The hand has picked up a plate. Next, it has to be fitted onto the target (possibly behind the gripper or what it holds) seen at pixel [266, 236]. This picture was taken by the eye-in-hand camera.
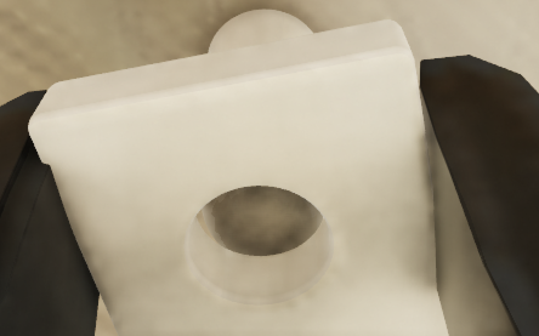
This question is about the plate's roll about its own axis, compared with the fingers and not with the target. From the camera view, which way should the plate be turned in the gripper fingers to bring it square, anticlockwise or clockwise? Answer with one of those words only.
clockwise

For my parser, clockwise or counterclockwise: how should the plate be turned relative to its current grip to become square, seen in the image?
clockwise

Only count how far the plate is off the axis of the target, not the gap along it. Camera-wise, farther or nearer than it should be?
Nearer

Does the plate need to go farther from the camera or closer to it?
Farther from the camera, by 9 mm.
